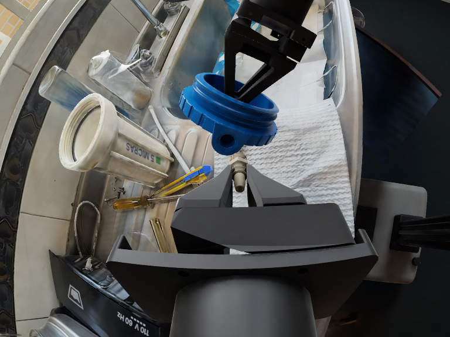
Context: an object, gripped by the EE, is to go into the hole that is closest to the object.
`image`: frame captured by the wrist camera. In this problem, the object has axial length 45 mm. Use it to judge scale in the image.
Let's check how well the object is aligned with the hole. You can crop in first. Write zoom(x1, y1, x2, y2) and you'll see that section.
zoom(190, 120, 290, 220)
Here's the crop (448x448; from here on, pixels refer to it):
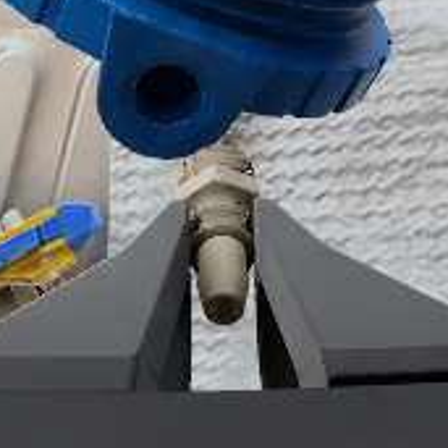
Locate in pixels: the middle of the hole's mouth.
(167, 100)
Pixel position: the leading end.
(218, 176)
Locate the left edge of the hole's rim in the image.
(123, 103)
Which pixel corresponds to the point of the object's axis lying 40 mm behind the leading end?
(223, 293)
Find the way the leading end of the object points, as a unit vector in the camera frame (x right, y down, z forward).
[0.03, -0.47, 0.88]
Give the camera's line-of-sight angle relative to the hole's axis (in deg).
29°
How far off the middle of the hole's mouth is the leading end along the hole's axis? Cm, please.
1.78 cm
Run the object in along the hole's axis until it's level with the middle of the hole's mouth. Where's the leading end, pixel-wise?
(213, 127)
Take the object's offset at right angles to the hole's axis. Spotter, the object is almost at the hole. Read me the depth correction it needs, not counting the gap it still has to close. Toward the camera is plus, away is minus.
+6.6 mm
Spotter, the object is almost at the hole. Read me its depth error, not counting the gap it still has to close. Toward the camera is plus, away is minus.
-6.6 mm
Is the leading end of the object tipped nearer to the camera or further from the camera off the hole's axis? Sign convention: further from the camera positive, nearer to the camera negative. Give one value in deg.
8
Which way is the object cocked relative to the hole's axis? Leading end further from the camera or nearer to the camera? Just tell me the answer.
further
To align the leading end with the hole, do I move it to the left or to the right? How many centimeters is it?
left, 0.89 cm
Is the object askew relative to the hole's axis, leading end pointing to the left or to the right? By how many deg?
right, 1°
